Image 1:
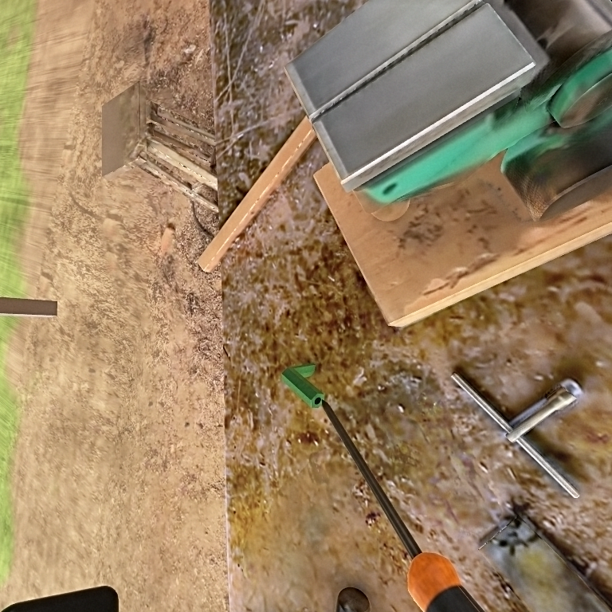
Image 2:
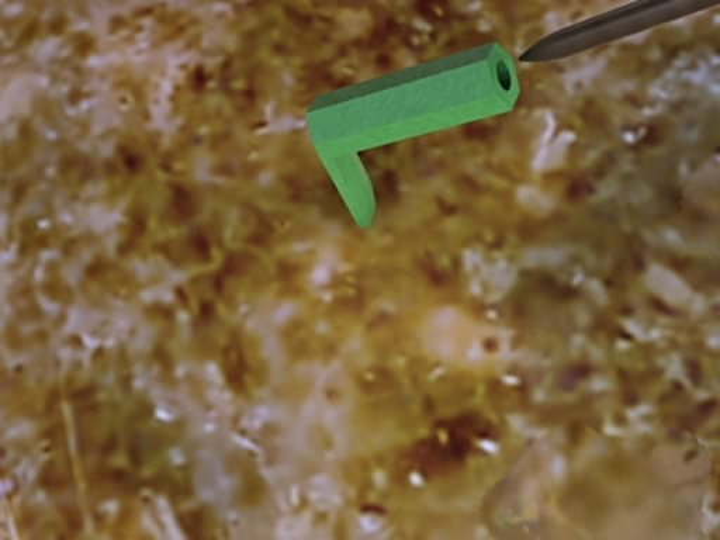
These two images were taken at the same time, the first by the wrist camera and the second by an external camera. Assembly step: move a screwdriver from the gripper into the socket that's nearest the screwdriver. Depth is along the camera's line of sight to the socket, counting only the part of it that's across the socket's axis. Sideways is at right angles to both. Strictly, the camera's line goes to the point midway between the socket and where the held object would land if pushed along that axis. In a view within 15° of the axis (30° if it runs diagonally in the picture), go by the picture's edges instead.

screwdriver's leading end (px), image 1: [322, 399]
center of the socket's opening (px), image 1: [317, 400]
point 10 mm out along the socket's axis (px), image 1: [325, 407]
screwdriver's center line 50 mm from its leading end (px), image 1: [349, 444]
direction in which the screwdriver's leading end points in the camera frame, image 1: [-0.31, -0.33, 0.89]
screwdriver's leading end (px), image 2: [520, 59]
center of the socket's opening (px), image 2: [503, 75]
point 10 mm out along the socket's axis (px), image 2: [548, 63]
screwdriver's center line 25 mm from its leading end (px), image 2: [618, 23]
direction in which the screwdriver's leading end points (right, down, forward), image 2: [-0.64, 0.13, 0.75]
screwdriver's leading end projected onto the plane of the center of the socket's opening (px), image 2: [504, 63]
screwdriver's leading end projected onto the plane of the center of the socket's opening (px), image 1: [319, 397]
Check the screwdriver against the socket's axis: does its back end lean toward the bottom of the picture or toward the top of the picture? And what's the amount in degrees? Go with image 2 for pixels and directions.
up, 3°
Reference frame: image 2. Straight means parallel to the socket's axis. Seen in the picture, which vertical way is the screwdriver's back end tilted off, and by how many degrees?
Up, 3°
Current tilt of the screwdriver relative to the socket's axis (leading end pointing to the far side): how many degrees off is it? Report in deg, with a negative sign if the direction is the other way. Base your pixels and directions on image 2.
16
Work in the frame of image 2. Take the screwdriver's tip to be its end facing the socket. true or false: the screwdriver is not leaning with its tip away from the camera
false
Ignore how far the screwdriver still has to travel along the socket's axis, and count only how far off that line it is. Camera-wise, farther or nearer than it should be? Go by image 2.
Farther
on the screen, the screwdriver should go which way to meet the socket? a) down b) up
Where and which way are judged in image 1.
a
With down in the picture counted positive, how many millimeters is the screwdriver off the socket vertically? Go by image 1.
-3 mm
